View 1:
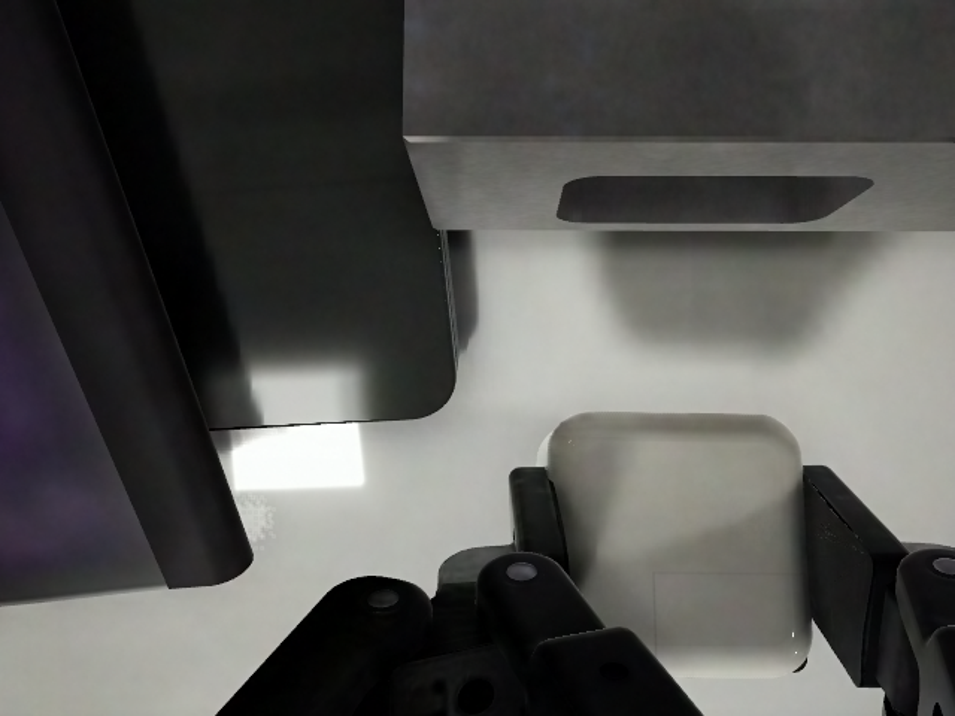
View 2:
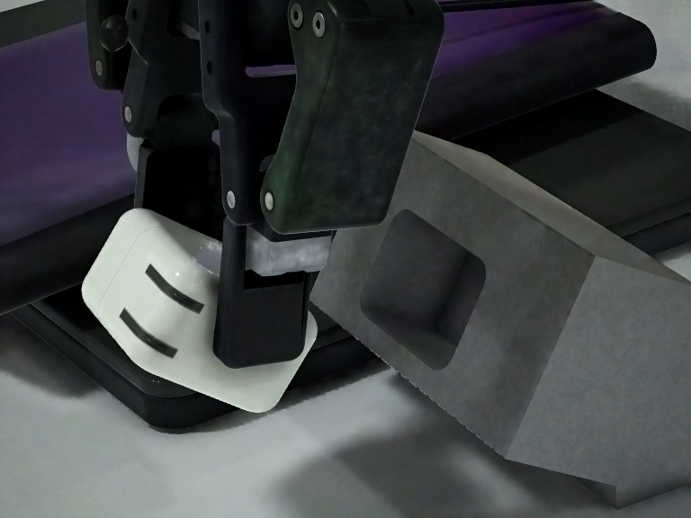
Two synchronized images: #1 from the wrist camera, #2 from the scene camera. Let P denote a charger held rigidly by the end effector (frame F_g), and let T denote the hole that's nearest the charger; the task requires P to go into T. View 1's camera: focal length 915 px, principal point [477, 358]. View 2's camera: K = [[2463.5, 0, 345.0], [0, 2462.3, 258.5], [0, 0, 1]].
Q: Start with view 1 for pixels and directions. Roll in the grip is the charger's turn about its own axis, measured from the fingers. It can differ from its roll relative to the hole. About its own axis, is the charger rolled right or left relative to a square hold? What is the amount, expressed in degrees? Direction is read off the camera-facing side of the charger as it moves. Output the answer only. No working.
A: Right, 3°

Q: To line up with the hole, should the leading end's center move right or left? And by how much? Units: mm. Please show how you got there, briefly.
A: Leading end at [661, 419], hole at [703, 202]
Gap along the axis ≈ 35.5 mm
Pushed straight in, it lands at [659, 233]
Its miss has a component of 43.4 px left
Scale that way ≈ 5.75 px/mm
Offset = 43.4 / 5.75 = 7.5 mm
=> Right, 7.5 mm

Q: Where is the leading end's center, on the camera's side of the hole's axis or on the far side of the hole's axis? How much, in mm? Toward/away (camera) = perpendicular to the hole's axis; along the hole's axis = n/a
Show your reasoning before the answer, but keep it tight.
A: View 1: leading end at [661, 419], hole at [703, 202]
View 2: leading end at [268, 338], hole at [420, 288]
Let g be the gap along the axis, d the offset away from view 1's camera, and s the offset to the right in view 1
s ≈ -7.5 mm
In view 1 it looks 40.0 mm out along the axis: 0.97 g + 0.24 d + 0.01 s = 40.0
In view 2 it looks 23.0 mm across the axis (down is positive): 1.0 d + 0.02 s = 23.0
Solving: g = 35.6 mm, d = 23.2 mm
=> Far side, 23.2 mm

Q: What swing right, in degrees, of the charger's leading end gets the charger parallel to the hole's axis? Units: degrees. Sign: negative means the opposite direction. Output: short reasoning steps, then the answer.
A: Leading end at [661, 419]
30 mm back along its center line: [666, 583]
If it were straight, that would be at [662, 581]
The difference has a component of 4.0 px right
At about 5.56 px/mm, that's 4.0 / 5.56 = 0.7 mm
Its tail end leans asin(0.7 / 30) = 1° that way, so its leading end points left
=> 1

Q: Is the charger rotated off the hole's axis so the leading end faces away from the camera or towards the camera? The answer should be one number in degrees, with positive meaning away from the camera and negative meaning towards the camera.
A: 7

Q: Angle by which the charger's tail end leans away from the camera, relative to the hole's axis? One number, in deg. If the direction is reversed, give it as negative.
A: -7

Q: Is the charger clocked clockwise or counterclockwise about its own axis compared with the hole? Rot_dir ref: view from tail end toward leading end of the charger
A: Clockwise
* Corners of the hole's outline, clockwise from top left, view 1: [566, 175], [887, 176], [815, 223], [554, 222]
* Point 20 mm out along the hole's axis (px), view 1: [704, 322]
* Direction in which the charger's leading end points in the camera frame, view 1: [0.01, -0.98, 0.20]
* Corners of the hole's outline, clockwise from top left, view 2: [399, 202], [492, 267], [443, 378], [354, 308]
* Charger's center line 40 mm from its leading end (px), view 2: [143, 286]
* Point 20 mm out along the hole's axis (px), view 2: [359, 270]
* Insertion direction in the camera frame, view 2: [0.79, 0.23, 0.56]
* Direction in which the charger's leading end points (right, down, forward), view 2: [0.74, 0.34, 0.58]
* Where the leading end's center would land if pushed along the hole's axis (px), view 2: [378, 367]

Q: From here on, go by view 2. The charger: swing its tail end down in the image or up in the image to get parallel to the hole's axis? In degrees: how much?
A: Down, 7°

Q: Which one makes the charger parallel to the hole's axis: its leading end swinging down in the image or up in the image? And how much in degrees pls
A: Up, 7°
